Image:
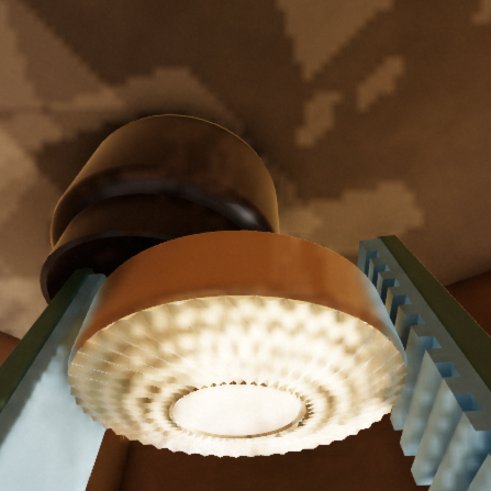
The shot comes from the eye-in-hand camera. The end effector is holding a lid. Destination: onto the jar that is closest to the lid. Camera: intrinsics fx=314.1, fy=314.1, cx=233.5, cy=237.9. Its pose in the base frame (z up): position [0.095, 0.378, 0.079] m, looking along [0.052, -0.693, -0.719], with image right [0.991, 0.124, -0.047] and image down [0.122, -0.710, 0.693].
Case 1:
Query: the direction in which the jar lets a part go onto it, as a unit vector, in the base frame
[0.00, 0.00, -1.00]
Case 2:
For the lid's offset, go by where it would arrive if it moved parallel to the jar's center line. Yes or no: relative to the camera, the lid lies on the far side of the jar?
No
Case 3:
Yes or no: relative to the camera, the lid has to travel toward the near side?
No
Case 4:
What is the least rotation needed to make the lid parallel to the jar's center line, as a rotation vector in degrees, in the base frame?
[5, -2, 0]
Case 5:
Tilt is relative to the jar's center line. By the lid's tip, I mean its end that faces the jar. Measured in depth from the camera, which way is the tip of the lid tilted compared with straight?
Away from the camera
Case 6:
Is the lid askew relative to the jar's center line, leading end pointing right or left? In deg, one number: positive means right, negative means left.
-2
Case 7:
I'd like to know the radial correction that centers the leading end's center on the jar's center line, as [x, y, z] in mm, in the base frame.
[-17.2, -2.6, 0.0]
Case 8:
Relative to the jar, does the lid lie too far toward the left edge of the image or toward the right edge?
It lies too far toward the right edge.
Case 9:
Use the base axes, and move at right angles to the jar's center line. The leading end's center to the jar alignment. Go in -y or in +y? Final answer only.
-y
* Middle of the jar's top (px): [156, 311]
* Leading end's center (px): [236, 339]
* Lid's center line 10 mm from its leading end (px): [237, 391]
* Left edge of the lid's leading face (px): [91, 325]
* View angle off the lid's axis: 57°
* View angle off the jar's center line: 59°
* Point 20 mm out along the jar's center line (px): [129, 414]
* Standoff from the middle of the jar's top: 5.9 mm
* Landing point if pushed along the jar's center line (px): [237, 313]
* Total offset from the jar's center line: 17.4 mm
